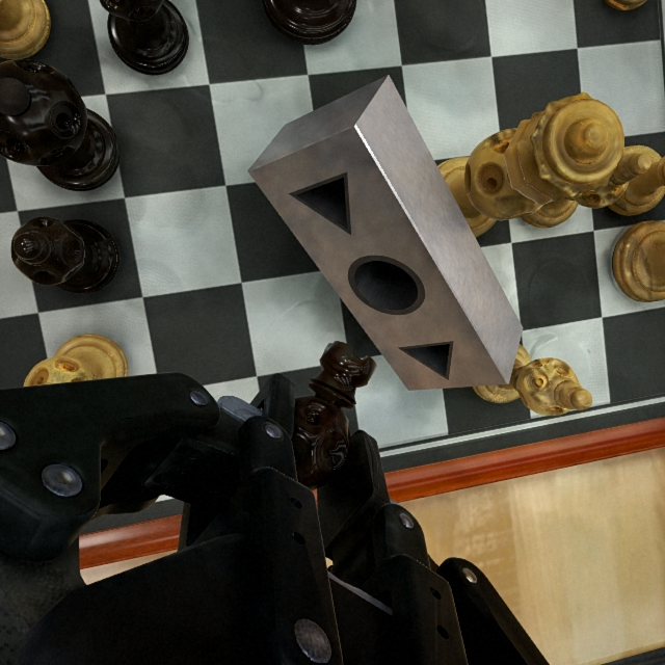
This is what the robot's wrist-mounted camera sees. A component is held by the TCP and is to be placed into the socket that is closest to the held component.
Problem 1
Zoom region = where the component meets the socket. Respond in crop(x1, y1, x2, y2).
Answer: crop(190, 190, 530, 530)
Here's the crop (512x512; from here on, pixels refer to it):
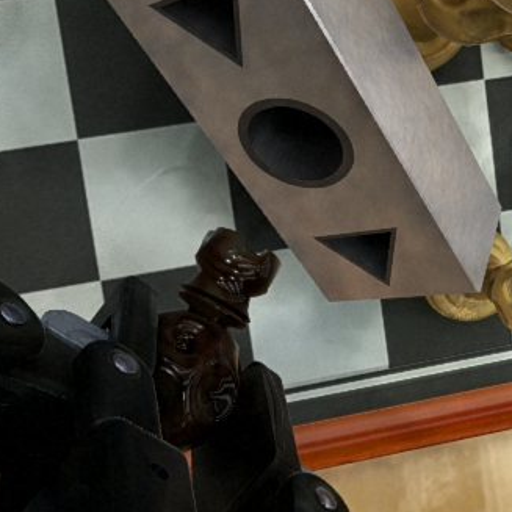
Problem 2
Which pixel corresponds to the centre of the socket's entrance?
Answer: (294, 144)
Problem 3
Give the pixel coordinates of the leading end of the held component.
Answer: (246, 245)
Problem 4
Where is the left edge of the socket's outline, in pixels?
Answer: (248, 123)
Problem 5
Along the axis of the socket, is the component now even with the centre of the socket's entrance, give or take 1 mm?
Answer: No
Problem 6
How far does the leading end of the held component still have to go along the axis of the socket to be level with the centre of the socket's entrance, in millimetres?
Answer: 29.5 mm
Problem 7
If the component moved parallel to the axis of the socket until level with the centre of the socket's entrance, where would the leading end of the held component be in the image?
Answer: (293, 146)
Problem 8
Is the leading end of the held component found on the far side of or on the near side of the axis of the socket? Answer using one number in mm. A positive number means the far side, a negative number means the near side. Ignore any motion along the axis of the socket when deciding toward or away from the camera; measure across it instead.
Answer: +0.5
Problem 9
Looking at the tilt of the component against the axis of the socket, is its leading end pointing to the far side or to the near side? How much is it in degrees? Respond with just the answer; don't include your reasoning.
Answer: 19° to the near side
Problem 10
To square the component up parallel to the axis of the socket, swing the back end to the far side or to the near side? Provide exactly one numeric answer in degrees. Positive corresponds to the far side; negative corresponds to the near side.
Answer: -19
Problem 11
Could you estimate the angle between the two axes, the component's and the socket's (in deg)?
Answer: 19
